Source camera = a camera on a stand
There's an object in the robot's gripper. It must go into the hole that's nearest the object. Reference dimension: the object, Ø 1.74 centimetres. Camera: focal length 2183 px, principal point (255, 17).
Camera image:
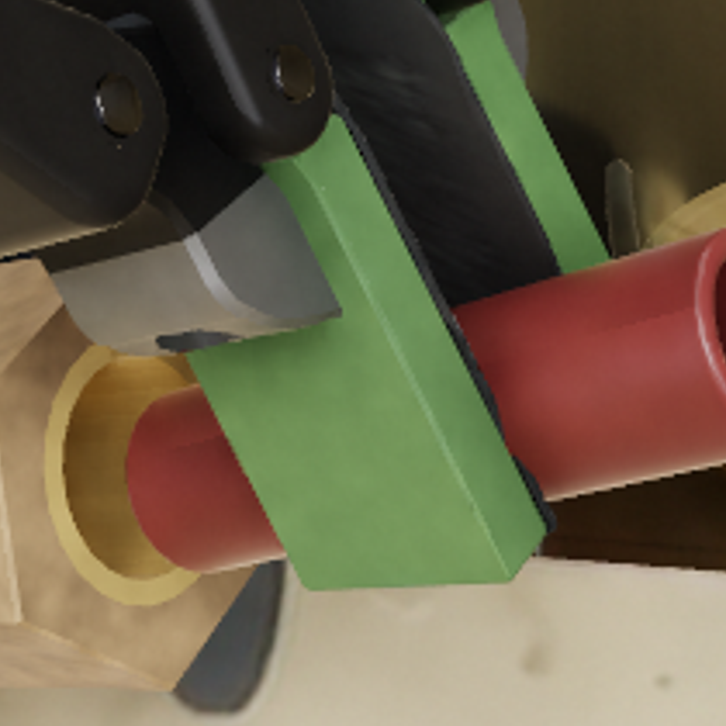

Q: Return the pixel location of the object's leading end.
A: (189, 481)
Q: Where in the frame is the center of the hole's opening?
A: (142, 466)
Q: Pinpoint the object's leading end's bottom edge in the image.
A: (203, 574)
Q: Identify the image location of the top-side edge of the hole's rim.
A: (136, 354)
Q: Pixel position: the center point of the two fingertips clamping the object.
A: (482, 480)
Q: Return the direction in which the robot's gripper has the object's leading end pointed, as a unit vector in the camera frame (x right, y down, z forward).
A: [-0.69, 0.31, 0.65]
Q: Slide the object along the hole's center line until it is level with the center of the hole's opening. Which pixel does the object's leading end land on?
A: (147, 484)
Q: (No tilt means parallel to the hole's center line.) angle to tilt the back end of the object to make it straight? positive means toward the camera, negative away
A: -3.7°
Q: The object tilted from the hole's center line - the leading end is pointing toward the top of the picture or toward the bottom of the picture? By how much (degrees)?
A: 7.3° down
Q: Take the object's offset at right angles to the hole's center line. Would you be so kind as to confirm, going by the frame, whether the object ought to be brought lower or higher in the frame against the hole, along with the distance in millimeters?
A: Higher, 2 mm
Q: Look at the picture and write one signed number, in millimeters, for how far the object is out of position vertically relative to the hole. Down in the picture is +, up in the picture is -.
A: +2 mm
